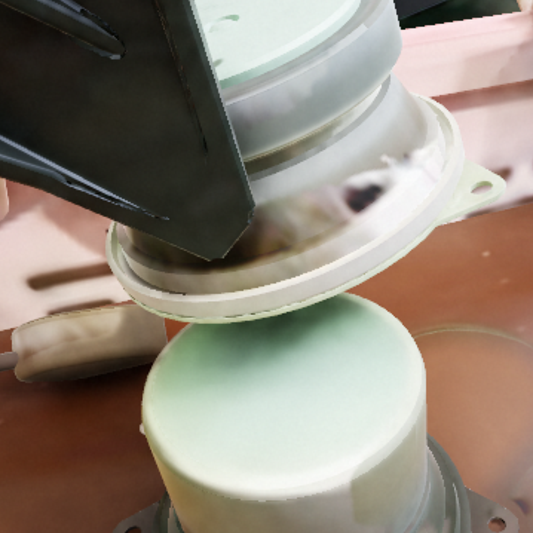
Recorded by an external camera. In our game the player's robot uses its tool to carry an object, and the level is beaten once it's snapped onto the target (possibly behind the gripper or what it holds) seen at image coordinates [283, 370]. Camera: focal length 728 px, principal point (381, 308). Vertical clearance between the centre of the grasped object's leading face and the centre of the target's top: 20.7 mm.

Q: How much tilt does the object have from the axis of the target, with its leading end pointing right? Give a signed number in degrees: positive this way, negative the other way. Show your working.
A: Leading end at (288, 198)
30 mm back along its center line: (232, 63)
If it were straight, that would be at (266, 58)
The difference has a component of 34.9 px left
At about 5.5 px/mm, that's 34.9 / 5.5 = 6.3 mm
Its tail end leans asin(6.3 / 30) = 12° that way, so its leading end points right
Answer: 12
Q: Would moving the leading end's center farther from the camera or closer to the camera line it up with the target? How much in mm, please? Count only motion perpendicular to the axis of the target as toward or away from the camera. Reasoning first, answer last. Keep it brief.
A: Leading end at (288, 198), target at (283, 370)
Gap along the axis ≈ 20.7 mm
Pushed straight on, it lands at (299, 276)
Its miss has a component of 89.0 px farther from the camera
Scale that way ≈ 3.06 px/mm
Offset = 89.0 / 3.06 = 29.1 mm
Answer: closer, 29.1 mm
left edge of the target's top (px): (140, 395)
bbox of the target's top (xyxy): [140, 283, 422, 487]
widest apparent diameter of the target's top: 284 px
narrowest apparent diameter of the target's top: 198 px
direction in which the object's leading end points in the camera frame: [0.26, 0.73, 0.63]
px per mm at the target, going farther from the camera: 3.6
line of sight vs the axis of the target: 46 degrees
